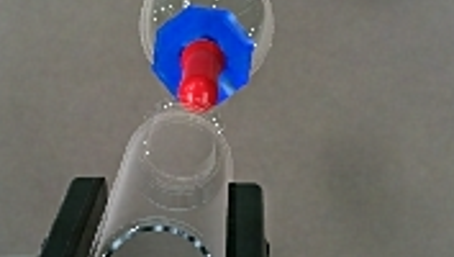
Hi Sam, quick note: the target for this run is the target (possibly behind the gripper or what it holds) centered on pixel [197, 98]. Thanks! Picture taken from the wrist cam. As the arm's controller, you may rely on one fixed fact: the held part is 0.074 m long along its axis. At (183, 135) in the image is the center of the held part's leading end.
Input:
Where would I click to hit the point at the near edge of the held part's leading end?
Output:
(189, 94)
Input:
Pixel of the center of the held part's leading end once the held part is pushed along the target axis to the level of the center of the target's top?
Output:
(188, 102)
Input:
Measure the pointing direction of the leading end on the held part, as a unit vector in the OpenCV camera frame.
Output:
[0.02, -0.20, 0.98]
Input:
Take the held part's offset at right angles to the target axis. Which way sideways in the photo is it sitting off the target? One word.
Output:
left
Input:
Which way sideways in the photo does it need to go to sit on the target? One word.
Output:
right
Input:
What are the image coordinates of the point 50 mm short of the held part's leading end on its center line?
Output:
(167, 224)
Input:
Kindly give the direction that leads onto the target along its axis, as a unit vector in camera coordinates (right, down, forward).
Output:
[0.02, -0.20, 0.98]
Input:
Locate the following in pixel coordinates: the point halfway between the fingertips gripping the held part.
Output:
(167, 225)
